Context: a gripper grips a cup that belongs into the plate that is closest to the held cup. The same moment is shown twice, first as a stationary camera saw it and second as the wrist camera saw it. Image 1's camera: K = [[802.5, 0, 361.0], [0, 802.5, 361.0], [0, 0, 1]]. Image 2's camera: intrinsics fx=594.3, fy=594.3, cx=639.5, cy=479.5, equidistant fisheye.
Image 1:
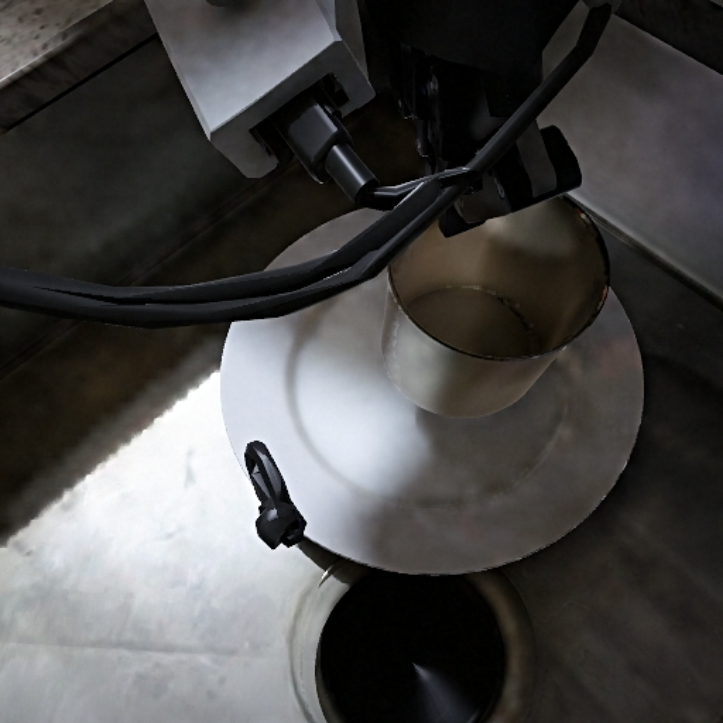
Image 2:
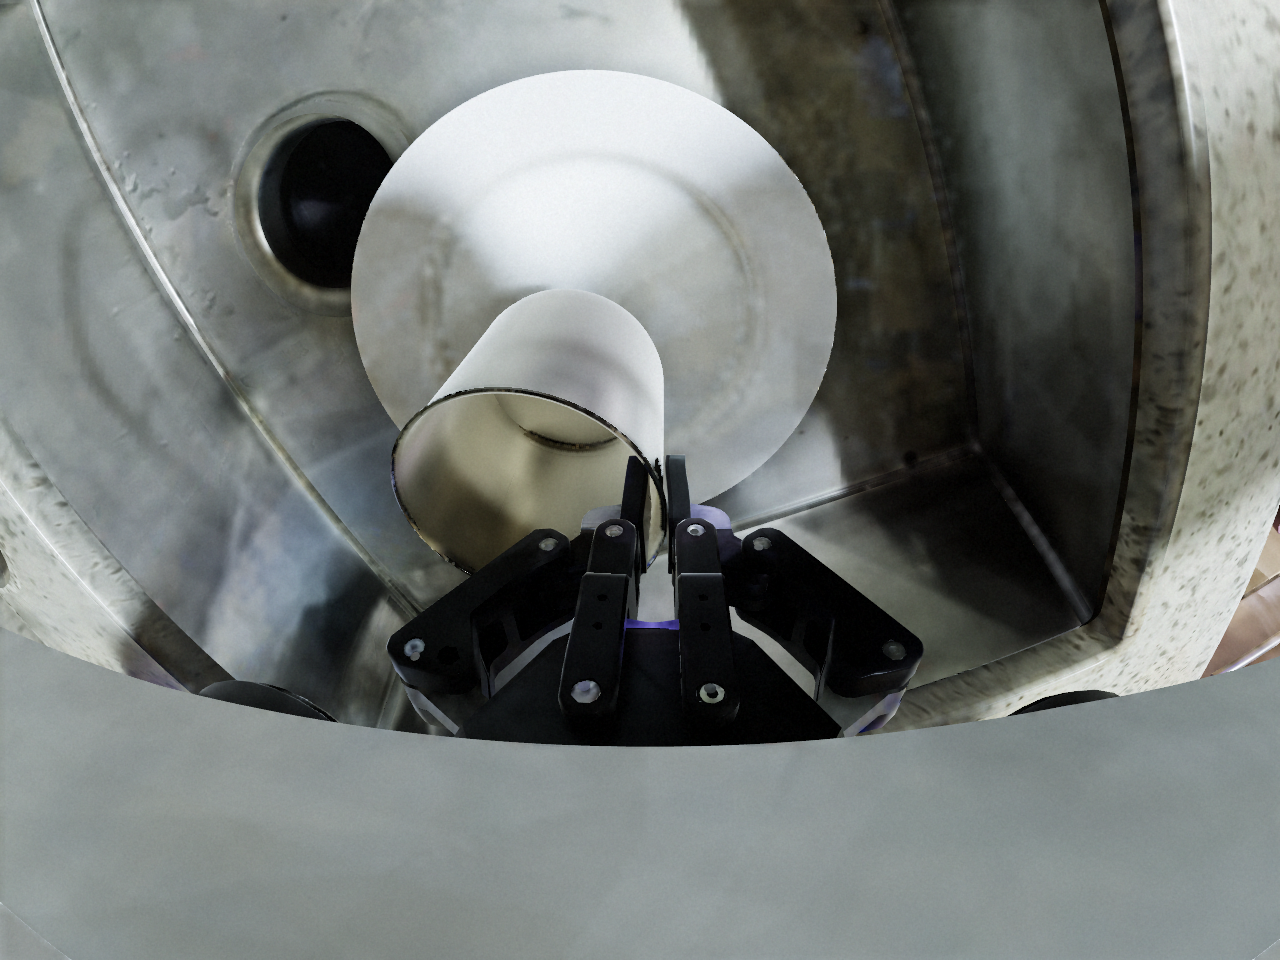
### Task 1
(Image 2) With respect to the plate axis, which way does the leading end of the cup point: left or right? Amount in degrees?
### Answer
0°
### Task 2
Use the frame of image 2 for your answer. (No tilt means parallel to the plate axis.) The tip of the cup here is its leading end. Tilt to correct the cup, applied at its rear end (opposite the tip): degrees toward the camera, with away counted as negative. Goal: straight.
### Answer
7°
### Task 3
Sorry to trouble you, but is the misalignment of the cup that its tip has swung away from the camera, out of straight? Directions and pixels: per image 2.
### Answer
No
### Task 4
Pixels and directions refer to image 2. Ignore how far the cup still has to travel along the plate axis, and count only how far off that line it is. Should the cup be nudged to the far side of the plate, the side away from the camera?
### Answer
No
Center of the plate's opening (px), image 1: (433, 365)
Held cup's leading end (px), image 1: (459, 350)
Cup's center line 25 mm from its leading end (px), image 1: (468, 325)
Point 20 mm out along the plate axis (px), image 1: (433, 346)
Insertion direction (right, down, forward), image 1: [0.06, 0.48, 0.88]
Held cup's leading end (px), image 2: (572, 372)
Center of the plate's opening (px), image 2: (581, 333)
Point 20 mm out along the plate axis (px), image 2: (577, 351)
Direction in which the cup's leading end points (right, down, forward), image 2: [0.05, -0.68, 0.73]
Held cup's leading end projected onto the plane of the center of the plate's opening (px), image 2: (575, 360)
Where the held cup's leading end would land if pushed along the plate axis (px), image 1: (458, 362)
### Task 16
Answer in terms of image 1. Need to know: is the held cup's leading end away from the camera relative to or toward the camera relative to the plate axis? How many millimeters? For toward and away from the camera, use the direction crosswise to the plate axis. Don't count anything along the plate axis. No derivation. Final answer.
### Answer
2.6 mm away
